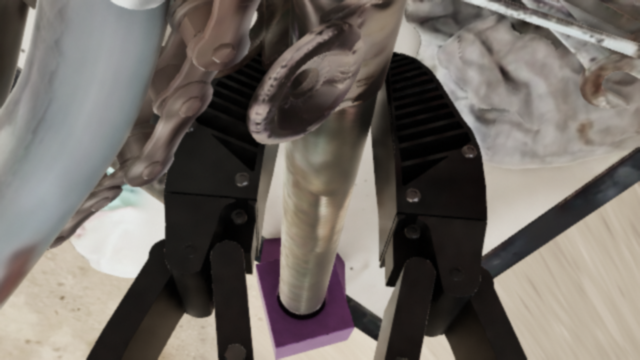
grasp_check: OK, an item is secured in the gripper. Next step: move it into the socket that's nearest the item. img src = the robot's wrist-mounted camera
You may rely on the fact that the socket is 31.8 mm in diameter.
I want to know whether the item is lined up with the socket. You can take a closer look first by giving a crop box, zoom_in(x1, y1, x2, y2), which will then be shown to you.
zoom_in(230, 220, 360, 350)
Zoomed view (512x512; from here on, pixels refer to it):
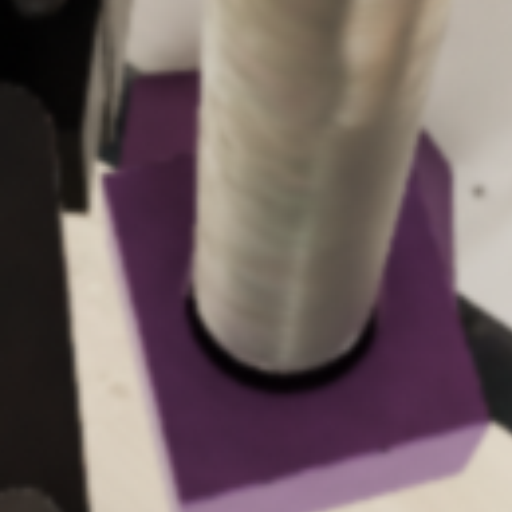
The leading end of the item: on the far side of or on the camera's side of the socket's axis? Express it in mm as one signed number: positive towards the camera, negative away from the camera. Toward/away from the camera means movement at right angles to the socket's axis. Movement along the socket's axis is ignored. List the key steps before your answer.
Leading end at (285, 283), socket at (284, 292)
Gap along the axis ≈ 11.1 mm
Pushed straight in, it lands at (282, 303)
Its miss has a component of 11.7 px towards the camera
Scale that way ≈ 6.26 px/mm
Offset = 11.7 / 6.26 = 1.9 mm
Answer: 1.9
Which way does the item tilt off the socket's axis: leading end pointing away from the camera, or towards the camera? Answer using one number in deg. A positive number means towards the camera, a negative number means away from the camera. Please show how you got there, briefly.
If it were straight, the item would be seen about 16° from end-on
It's seen about 18° from end-on
Its back end leans 18 - 16 = 2° away from the camera, so its leading end points towards the camera
Answer: 2
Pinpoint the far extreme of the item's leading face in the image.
(299, 199)
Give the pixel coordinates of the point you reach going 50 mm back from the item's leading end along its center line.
(302, 164)
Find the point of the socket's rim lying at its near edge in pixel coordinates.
(268, 392)
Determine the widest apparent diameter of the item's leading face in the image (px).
181 px
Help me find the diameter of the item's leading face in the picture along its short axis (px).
174 px
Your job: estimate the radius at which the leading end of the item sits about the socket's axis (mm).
1.9 mm
